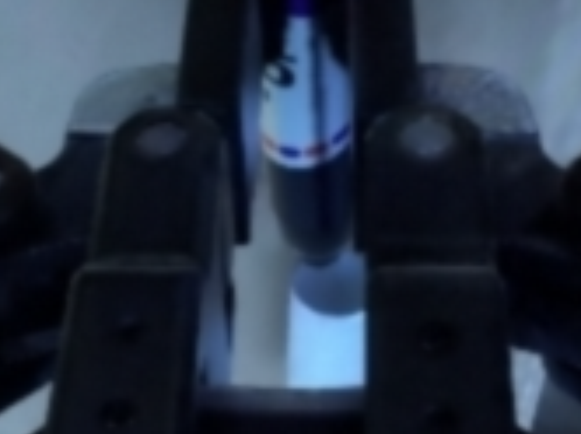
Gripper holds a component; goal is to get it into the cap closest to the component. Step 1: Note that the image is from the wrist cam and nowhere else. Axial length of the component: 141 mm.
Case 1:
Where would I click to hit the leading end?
(319,264)
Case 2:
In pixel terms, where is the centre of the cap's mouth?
(335,283)
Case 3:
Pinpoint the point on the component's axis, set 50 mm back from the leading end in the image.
(310,86)
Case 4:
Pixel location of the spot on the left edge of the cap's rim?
(292,279)
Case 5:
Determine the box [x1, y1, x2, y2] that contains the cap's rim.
[292, 251, 379, 316]
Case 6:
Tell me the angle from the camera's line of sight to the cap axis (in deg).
42 degrees
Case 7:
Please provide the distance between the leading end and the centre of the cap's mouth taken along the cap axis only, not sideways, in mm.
1.7 mm
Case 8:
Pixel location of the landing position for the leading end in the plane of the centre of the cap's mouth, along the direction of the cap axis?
(318,271)
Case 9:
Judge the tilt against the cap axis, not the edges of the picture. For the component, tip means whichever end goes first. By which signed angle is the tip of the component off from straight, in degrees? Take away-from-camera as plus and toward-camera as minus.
+14°
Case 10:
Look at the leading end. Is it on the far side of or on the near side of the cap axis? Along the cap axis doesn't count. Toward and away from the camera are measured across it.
far side
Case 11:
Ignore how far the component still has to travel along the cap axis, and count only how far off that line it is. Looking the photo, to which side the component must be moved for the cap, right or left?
Right
